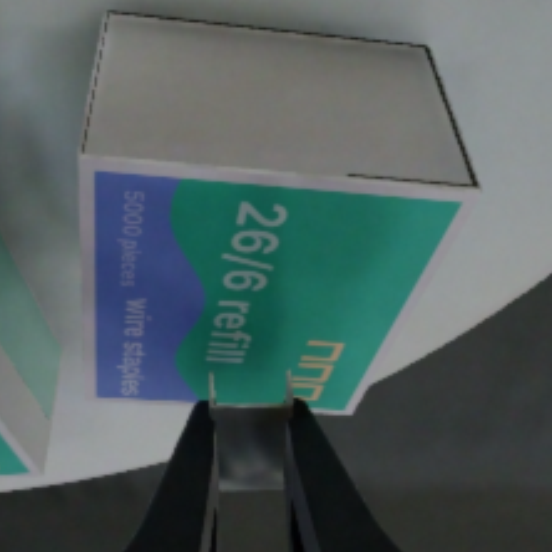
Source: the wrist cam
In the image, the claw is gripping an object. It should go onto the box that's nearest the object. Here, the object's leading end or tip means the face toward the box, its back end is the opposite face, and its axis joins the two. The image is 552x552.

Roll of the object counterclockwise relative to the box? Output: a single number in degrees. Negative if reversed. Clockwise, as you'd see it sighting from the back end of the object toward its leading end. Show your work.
Across its leading end, its midline runs from [212, 419] to [287, 417]
Matched to the box, that would run from [213, 416] to [286, 420]
So it's rolled about 9° counterclockwise
Answer: 9
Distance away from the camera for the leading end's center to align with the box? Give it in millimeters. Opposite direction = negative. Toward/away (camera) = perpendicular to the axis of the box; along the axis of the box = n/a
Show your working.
Leading end at [249, 418], box at [246, 316]
Gap along the axis ≈ 10.6 mm
Pushed straight on, it lands at [247, 361]
Its miss has a component of 45.2 px farther from the camera
Scale that way ≈ 3.13 px/mm
Offset = 45.2 / 3.13 = 14.4 mm
Answer: -14.4
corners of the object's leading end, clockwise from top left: [209, 372], [290, 369], [283, 456], [216, 458]
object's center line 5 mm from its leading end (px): [251, 446]
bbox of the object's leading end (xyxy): [209, 369, 290, 458]
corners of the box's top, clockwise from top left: [74, 154], [487, 191], [352, 416], [83, 402]
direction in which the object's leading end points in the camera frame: [-0.01, -0.72, 0.70]
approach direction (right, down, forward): [-0.01, -0.74, 0.67]
